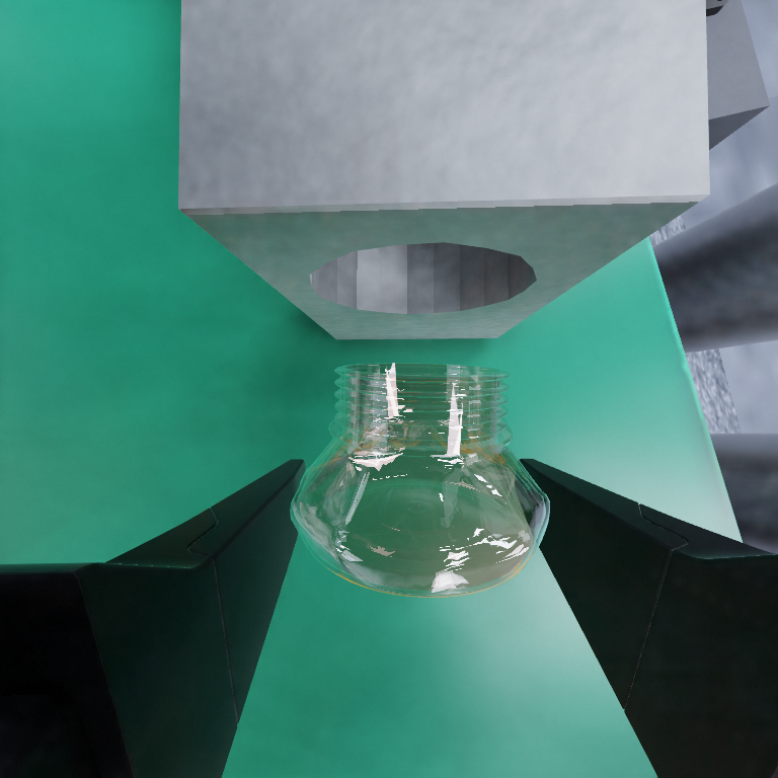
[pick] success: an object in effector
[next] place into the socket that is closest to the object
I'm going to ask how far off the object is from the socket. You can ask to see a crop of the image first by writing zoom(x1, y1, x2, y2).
zoom(150, 180, 610, 640)
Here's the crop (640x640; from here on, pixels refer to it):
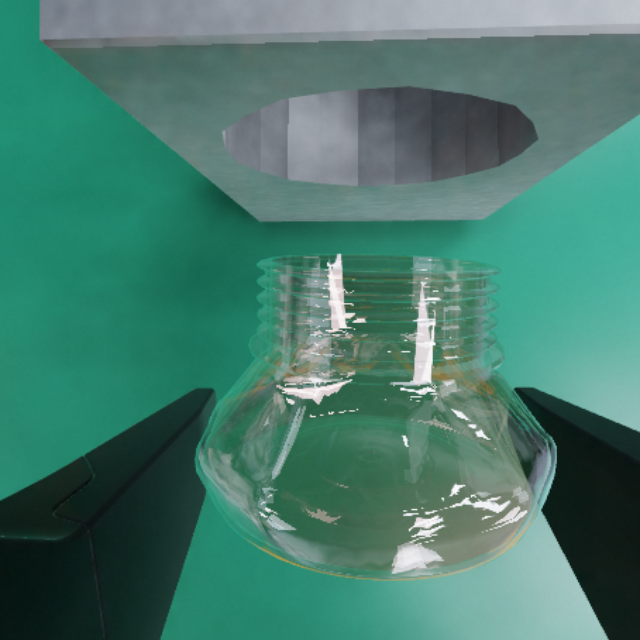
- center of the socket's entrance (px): (375, 151)
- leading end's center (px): (377, 261)
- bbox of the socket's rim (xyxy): [222, 86, 535, 186]
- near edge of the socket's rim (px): (375, 86)
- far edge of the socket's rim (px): (375, 186)
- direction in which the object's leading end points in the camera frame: [0.02, -0.99, -0.13]
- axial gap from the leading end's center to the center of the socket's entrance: 2.0 cm
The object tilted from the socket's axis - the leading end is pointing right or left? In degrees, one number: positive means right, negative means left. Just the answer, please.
+2
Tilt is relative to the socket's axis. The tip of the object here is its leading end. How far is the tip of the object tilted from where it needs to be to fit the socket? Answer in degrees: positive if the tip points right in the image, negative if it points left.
+2°
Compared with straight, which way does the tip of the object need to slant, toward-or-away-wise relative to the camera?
Away from the camera
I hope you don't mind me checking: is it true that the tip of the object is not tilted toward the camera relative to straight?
No
